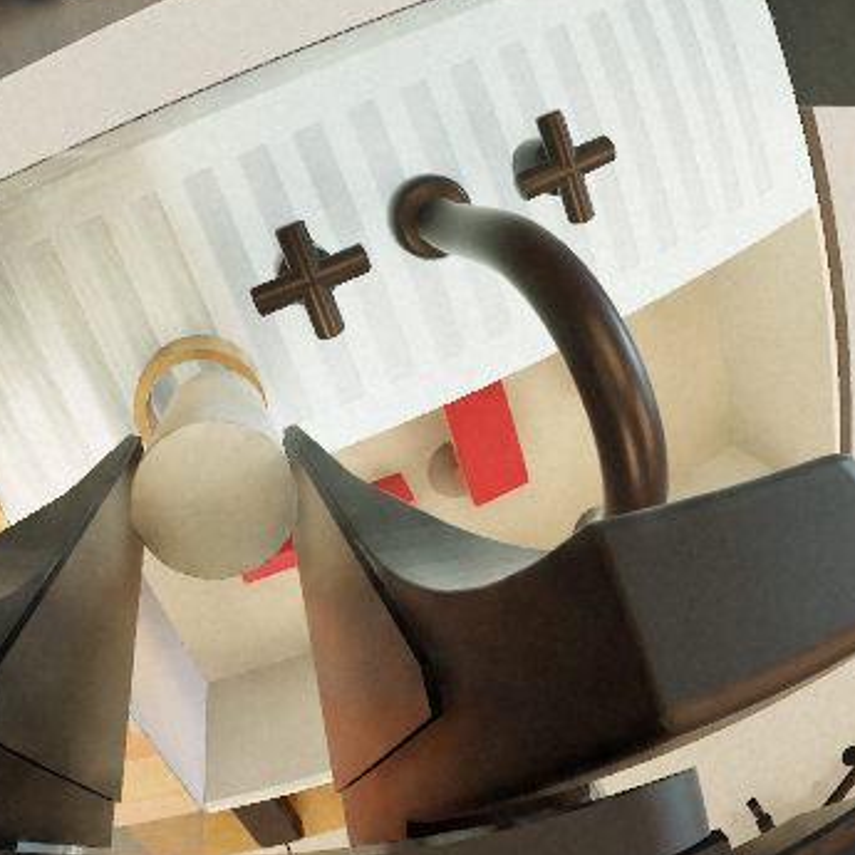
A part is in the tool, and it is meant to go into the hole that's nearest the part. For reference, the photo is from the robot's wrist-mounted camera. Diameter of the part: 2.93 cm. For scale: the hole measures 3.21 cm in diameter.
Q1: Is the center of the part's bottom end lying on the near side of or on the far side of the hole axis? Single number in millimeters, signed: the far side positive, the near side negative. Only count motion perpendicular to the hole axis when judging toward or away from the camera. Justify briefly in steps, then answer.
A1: Leading end at (216,418), hole at (200,411)
Gap along the axis ≈ 4.4 mm
Pushed straight in, it lands at (216,413)
Its miss has a component of 1.1 px to the far side
Scale that way ≈ 3.07 px/mm
Offset = 1.1 / 3.07 = 0.4 mm
=> 0.4
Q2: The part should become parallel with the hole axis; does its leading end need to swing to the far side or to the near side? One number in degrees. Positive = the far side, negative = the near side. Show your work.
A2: If it were straight, the part would be seen about 22° from end-on
It's seen about 10° from end-on
Its rear end leans 22 - 10 = 12° to the near side, so its leading end points to the far side
=> -12
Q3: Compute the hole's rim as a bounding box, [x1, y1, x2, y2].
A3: [146, 360, 254, 460]
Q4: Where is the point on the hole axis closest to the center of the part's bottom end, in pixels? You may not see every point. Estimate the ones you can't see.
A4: (200,417)
